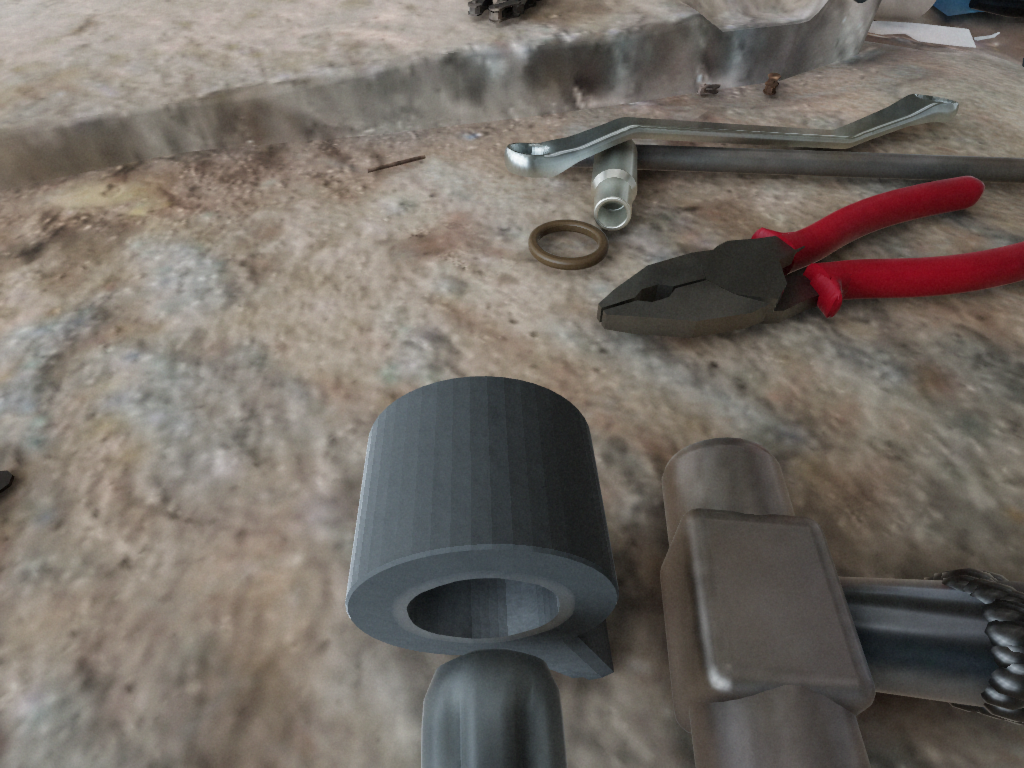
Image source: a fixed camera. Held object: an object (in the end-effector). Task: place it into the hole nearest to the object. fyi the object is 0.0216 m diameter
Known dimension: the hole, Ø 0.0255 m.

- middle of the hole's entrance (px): (484, 611)
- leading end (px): (490, 658)
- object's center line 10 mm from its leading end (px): (493, 728)
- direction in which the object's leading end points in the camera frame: [-0.07, -0.72, 0.69]
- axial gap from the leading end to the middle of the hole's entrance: 7 mm
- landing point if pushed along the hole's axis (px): (489, 616)
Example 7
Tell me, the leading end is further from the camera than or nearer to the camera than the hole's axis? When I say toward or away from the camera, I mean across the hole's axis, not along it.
further
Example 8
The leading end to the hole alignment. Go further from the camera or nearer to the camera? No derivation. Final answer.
nearer
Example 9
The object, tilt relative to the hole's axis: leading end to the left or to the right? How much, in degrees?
1° left
